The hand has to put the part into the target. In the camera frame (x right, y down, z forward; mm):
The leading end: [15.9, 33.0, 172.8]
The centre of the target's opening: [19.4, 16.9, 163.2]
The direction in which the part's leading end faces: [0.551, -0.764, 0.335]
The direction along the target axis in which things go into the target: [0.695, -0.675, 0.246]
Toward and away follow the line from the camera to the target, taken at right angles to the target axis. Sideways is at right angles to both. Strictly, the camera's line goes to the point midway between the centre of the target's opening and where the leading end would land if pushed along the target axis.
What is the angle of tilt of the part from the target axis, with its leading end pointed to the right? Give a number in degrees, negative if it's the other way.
-10
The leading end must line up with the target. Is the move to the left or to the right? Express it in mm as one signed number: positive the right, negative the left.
-6.6
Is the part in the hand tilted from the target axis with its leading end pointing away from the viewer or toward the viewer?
Away
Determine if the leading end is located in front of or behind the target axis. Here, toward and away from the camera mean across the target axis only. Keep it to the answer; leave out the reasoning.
Behind
